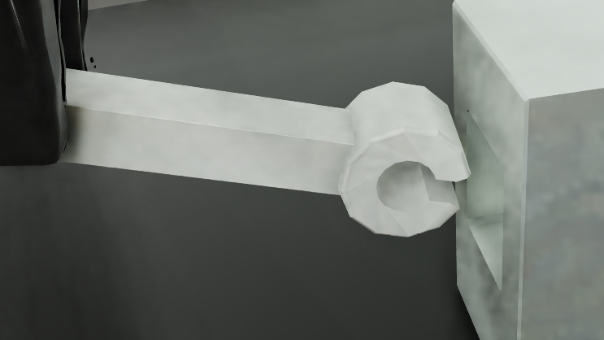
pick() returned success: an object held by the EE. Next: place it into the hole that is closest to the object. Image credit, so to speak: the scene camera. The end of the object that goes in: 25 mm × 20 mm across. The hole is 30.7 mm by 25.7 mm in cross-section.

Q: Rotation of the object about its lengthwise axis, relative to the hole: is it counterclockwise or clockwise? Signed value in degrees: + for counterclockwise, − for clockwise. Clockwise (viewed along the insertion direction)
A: -1

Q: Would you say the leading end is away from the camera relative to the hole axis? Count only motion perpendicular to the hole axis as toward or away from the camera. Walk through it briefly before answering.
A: Leading end at [457, 166], hole at [483, 198]
Gap along the axis ≈ 5.4 mm
Pushed straight in, it lands at [482, 162]
Its miss has a component of 4.8 px toward the camera
Scale that way ≈ 1.19 px/mm
Offset = 4.8 / 1.19 = 4.0 mm
So: no

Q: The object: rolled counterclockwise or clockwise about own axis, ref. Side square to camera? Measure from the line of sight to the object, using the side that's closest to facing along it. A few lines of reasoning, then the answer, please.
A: Across its leading end, its midline runs from [449, 193] to [465, 138]
Square to the camera, that would run from [452, 199] to [461, 134]
So it's rolled about 30° clockwise
So: clockwise

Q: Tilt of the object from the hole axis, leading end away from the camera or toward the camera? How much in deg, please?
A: away, 5°

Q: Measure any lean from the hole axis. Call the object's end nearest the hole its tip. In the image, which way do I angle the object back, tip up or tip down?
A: Tip up

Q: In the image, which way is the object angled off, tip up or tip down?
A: Tip down
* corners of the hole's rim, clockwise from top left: [466, 106], [504, 169], [501, 294], [467, 223]
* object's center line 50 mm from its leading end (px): [208, 133]
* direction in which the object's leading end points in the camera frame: [0.97, 0.13, 0.23]
